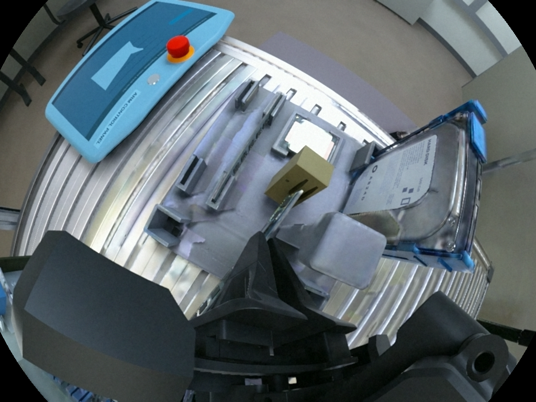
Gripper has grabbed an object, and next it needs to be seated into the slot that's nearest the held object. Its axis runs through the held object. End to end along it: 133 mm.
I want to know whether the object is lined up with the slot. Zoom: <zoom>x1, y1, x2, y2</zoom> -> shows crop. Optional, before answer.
<zoom>180, 130, 390, 340</zoom>
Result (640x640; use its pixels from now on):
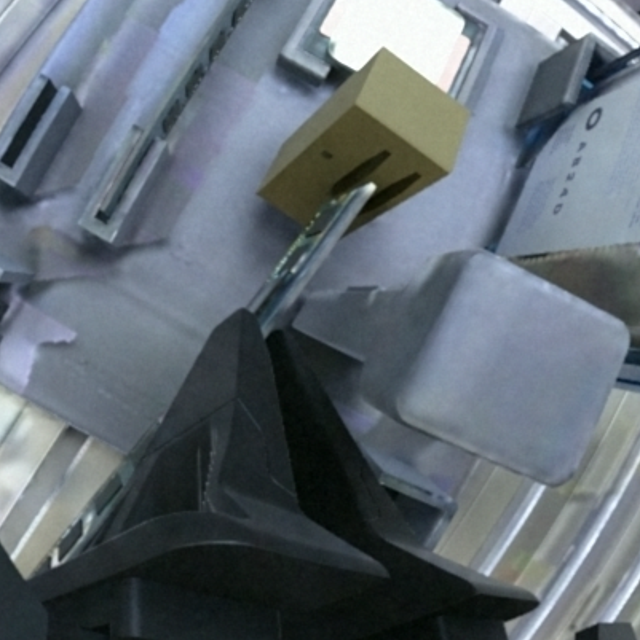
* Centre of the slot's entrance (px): (356, 175)
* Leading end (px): (347, 196)
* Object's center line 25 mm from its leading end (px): (290, 270)
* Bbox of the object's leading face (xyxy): [322, 182, 376, 207]
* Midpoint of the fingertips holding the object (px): (245, 330)
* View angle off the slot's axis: 54°
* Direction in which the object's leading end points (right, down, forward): [0.60, -0.74, 0.31]
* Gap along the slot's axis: 6.9 mm
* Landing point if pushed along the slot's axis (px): (355, 176)
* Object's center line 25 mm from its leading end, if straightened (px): (311, 275)
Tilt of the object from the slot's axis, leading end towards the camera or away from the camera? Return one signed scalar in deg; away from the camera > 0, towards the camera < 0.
-9
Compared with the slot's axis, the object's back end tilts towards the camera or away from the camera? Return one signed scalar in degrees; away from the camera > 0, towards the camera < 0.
9
